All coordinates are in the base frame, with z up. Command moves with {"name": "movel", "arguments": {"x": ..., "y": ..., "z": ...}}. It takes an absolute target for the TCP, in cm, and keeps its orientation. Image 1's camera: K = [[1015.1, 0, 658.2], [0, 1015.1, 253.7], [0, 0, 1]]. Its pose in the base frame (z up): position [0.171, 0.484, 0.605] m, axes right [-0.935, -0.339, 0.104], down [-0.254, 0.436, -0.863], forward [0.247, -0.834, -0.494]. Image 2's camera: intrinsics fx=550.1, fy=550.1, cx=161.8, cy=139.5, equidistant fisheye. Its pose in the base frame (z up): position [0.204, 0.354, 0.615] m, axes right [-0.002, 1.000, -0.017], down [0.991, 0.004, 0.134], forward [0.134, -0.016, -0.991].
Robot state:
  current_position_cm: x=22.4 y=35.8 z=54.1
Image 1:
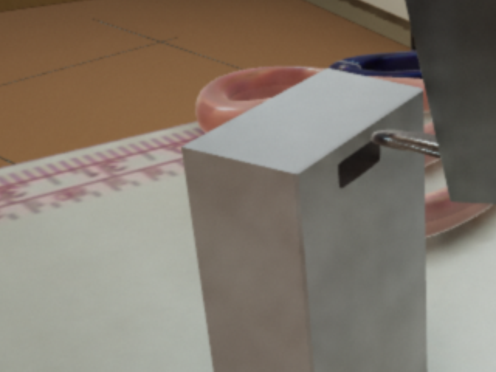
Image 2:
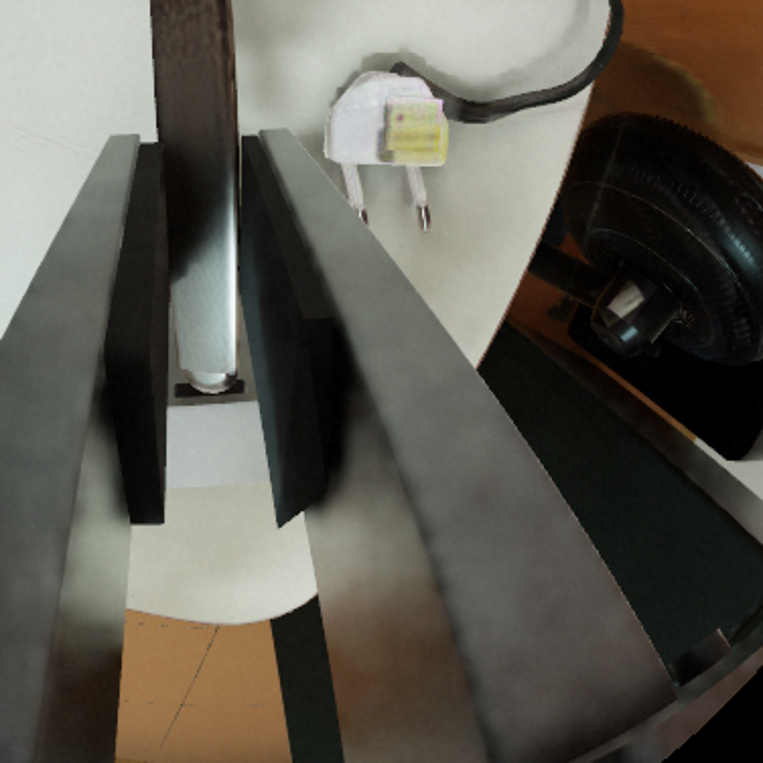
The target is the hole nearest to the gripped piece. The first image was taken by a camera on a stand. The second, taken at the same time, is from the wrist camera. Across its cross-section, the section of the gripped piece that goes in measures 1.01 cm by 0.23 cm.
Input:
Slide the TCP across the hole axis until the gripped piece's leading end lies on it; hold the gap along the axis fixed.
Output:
{"name": "movel", "arguments": {"x": 22.4, "y": 35.8, "z": 53.6}}

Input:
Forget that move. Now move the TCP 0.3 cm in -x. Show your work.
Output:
Now at x=22.4 y=35.8 z=54.1
Move by x=-0.3 y=0.0 z=0.0
x: 22.4 - 0.3 = 22.1
y: 35.8 + 0.0 = 35.8
z: 54.1 + 0.0 = 54.1
=> {"name": "movel", "arguments": {"x": 22.1, "y": 35.8, "z": 54.1}}
